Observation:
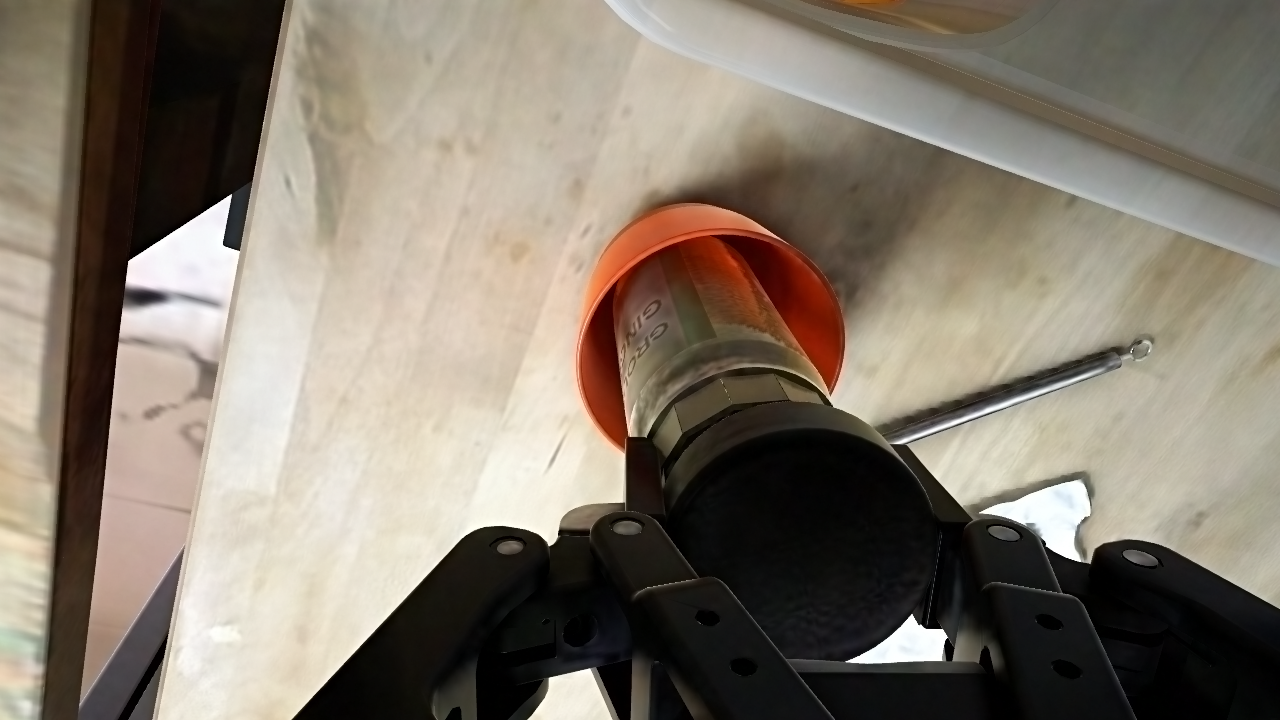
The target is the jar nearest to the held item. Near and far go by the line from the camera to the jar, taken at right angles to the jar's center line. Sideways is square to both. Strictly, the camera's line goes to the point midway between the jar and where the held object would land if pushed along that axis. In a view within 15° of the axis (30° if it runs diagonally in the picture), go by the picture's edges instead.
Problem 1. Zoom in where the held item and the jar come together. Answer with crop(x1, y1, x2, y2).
crop(570, 320, 940, 690)
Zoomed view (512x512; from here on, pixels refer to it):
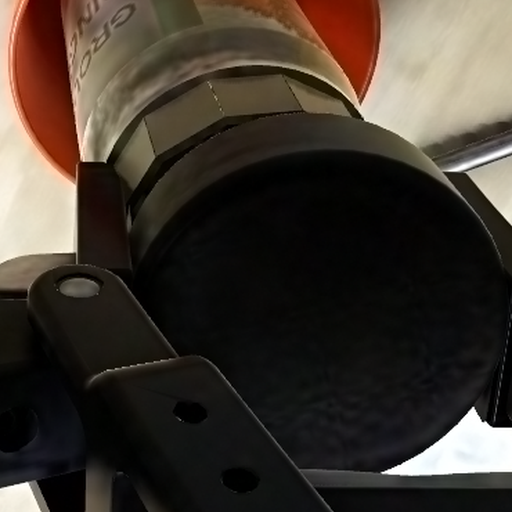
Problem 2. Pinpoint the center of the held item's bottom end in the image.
(295, 273)
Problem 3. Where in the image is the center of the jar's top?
(257, 234)
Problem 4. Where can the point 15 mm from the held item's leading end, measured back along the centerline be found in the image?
(319, 332)
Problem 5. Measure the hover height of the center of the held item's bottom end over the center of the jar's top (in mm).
11 mm
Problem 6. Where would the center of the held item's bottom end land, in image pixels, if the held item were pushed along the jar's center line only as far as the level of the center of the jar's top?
(275, 228)
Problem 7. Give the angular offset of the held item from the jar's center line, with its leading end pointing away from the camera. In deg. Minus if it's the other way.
11
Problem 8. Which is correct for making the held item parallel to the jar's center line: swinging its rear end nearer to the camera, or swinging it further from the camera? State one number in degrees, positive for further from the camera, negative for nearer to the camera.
11
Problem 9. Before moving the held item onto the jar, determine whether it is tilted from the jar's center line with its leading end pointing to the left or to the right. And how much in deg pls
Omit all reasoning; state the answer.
right, 1 degree
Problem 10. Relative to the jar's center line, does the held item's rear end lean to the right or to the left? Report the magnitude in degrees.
left, 1 degree
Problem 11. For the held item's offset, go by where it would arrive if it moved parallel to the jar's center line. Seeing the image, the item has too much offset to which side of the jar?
The right
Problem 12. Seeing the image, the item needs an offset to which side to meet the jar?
The left
